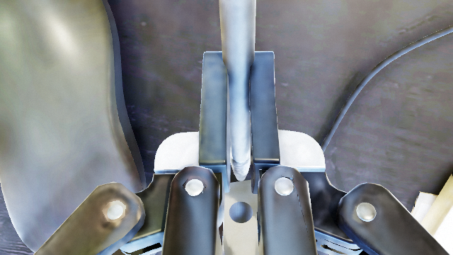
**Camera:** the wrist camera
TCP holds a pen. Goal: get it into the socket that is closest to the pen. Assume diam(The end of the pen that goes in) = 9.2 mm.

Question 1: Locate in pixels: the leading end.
(240, 176)
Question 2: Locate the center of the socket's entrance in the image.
(240, 212)
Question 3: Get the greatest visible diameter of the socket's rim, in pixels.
24
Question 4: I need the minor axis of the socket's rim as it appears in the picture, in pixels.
21
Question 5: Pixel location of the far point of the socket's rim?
(240, 201)
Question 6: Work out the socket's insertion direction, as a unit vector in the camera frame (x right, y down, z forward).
[0.02, 0.61, 0.79]
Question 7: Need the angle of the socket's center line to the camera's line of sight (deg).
27
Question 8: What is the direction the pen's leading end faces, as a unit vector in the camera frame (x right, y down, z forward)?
[0.04, 0.55, 0.83]
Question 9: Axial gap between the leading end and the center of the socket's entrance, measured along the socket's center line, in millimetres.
23.9 mm
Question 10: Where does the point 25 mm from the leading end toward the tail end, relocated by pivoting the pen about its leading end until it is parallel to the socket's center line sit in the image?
(241, 143)
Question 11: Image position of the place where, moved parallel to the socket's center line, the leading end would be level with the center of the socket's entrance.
(240, 203)
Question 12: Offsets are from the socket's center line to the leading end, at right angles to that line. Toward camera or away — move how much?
4.7 mm toward the camera.
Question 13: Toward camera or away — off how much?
4.7 mm away from the camera.
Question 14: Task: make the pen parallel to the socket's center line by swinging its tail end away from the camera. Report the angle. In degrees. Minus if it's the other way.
+5
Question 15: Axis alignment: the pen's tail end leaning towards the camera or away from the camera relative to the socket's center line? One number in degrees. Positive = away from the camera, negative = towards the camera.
-5
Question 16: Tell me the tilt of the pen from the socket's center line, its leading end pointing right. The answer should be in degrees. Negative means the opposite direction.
+1
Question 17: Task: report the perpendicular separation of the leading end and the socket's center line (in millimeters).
4.7
